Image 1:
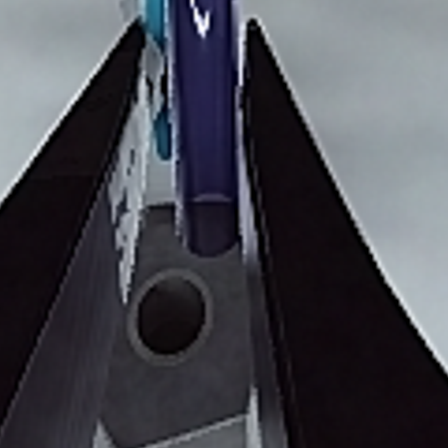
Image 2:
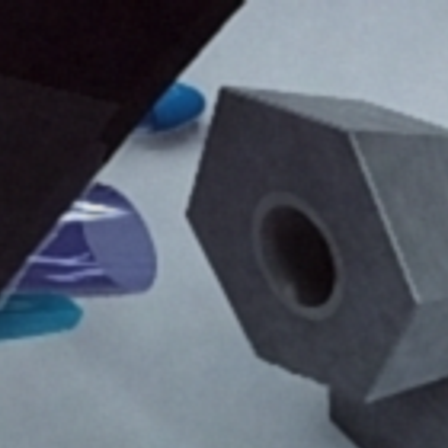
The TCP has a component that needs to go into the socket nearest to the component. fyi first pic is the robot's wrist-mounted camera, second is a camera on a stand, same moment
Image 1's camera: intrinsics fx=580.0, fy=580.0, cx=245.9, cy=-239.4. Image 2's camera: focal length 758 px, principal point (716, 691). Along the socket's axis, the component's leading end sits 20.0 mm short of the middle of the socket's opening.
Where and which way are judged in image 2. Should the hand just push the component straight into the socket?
No. Tilt the component's rear end 4 degrees toward the bottom of the picture and 2 degrees to the far side, pivoting on its leading end. Shift the component 4 mm toward the bottom of the picture and 7 mm to the near side. Then guide it straight in.
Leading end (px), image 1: (210, 222)
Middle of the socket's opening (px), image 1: (171, 313)
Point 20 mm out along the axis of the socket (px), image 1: (166, 227)
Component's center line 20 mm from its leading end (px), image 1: (207, 136)
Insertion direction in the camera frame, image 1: [0.01, 0.98, 0.21]
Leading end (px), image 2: (117, 241)
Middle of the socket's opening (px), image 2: (297, 258)
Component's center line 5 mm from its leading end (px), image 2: (76, 240)
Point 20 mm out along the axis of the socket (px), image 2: (170, 271)
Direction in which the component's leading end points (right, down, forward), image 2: [0.32, -0.47, 0.82]
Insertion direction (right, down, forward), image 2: [0.35, -0.53, 0.77]
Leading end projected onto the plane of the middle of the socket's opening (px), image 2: (251, 231)
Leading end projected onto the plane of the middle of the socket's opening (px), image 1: (213, 308)
